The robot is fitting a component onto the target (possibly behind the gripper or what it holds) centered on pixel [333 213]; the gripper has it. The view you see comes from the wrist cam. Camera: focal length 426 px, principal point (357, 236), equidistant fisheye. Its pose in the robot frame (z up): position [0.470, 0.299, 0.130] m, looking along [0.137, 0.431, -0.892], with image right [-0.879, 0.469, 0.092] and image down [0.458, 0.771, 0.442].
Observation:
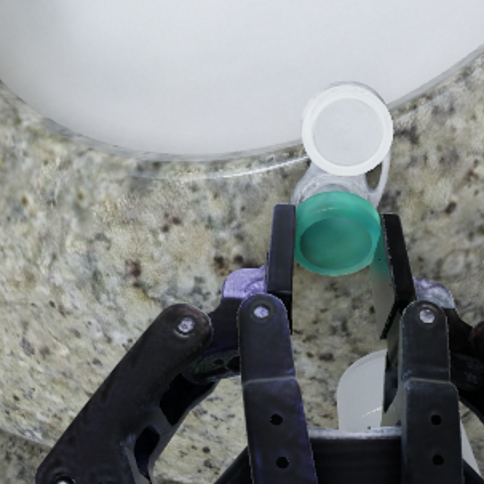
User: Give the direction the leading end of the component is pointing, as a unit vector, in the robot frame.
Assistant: [-0.14, -0.24, -0.96]
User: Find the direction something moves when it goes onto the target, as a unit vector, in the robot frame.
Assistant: [0.00, 0.00, -1.00]
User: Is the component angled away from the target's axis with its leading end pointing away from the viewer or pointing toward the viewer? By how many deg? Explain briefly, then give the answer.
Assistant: Leading end at (334, 226)
10 mm back along its center line: (336, 247)
If it were straight, that would be at (336, 239)
The difference has a component of 7.7 px away from the viewer
At about 2.78 px/mm, that's 7.7 / 2.78 = 2.8 mm
Its rear end leans asin(2.8 / 10) = 16° that way, so its leading end points toward the viewer
Answer: toward, 16°
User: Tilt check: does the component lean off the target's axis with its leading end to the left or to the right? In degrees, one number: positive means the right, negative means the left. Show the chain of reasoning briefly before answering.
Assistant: Leading end at (334, 226)
10 mm back along its center line: (336, 247)
If it were straight, that would be at (336, 239)
The difference has a component of 1.0 px to the left
At about 3.12 px/mm, that's 1.0 / 3.12 = 0.3 mm
Its rear end leans asin(0.3 / 10) = 2° that way, so its leading end points to the right
Answer: +2
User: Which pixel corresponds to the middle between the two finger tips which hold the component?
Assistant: (334, 227)
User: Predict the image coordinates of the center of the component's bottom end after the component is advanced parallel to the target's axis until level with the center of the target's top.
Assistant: (333, 213)
